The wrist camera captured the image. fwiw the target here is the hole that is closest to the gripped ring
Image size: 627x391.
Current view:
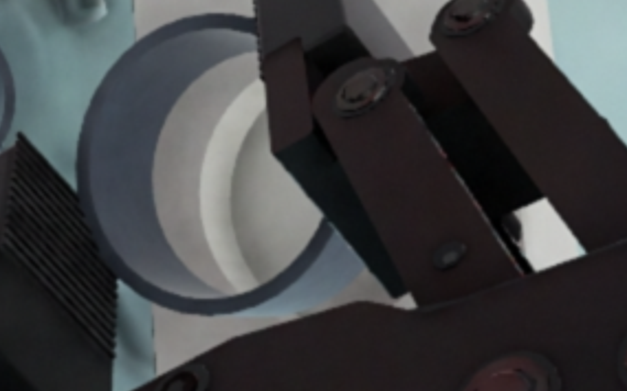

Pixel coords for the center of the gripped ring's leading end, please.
[264, 174]
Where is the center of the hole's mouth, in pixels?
[321, 189]
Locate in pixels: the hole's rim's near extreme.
[450, 218]
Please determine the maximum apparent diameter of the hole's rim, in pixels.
272
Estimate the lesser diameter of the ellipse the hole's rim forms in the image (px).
251
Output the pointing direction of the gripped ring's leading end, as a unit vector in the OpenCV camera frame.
[0.45, 0.18, 0.87]
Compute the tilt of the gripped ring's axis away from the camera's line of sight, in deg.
23
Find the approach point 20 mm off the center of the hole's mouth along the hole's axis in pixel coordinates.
[250, 173]
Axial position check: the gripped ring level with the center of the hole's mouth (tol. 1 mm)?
no
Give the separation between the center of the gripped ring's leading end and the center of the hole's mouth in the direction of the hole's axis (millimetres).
23
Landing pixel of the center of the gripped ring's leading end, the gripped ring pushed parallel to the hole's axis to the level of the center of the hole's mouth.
[346, 192]
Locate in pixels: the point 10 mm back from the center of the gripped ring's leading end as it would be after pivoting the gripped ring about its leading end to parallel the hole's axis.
[223, 164]
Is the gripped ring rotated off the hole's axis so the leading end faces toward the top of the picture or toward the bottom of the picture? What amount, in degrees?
0°
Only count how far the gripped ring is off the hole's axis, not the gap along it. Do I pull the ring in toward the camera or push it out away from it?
Push it out away from the camera, 3 mm.
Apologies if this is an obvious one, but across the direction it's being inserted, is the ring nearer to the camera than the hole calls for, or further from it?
nearer
